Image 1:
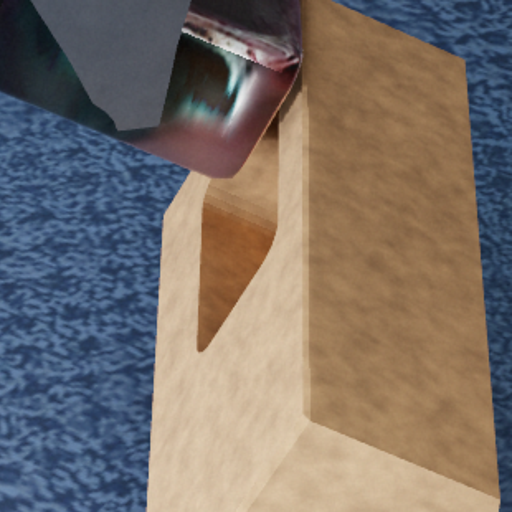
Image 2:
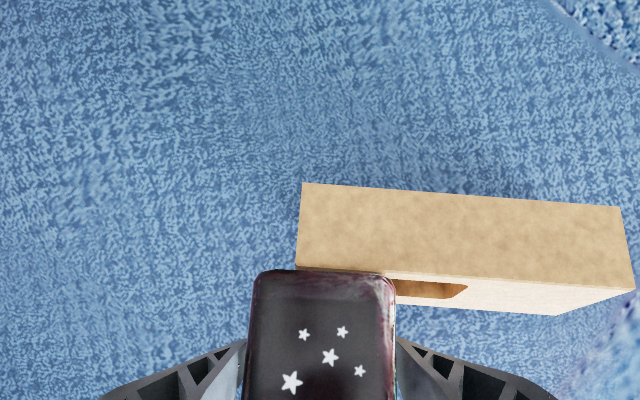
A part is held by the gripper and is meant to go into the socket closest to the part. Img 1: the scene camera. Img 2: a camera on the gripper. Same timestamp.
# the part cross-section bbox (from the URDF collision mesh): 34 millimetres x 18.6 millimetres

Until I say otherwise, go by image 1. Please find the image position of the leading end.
(265, 61)
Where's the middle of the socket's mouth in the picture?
(238, 213)
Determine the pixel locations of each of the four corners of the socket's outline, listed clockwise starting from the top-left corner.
(279, 68), (278, 239), (195, 365), (203, 190)
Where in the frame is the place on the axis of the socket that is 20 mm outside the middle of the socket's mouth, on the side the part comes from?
(82, 147)
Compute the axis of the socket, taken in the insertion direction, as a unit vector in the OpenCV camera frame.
[0.91, 0.37, 0.18]
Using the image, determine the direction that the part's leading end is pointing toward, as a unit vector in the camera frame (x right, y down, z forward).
[0.92, 0.35, 0.19]
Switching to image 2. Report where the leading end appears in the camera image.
(324, 279)
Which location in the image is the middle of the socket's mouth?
(395, 287)
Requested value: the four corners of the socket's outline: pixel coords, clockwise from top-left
(333, 274), (472, 284), (449, 299), (329, 290)
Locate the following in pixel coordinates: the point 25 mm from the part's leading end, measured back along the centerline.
(319, 386)
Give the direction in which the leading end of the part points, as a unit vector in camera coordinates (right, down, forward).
[0.05, -0.92, 0.38]
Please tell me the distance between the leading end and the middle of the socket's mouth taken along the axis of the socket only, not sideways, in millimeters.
1.3 mm
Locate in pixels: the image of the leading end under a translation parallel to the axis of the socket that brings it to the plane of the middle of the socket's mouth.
(324, 274)
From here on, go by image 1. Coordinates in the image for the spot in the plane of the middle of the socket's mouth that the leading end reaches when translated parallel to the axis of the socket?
(274, 65)
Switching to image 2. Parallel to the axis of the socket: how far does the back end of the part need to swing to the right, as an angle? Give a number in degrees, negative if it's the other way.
-1
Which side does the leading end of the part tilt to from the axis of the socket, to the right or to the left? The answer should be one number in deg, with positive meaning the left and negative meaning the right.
1
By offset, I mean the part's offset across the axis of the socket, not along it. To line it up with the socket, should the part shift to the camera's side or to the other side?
the other side
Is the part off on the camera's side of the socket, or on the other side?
the camera's side
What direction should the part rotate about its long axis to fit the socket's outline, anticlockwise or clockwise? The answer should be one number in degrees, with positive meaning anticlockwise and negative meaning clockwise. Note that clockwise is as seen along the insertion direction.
-2
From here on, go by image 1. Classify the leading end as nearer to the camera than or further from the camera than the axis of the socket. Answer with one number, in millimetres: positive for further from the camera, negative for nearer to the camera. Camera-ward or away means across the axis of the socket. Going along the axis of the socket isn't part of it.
12.6
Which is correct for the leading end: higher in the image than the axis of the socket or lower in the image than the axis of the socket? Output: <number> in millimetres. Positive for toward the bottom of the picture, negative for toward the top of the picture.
-17.4
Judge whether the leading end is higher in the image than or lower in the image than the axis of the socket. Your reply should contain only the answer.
Higher
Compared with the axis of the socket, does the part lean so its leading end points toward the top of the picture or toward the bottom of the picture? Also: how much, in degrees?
Up, 1 degree
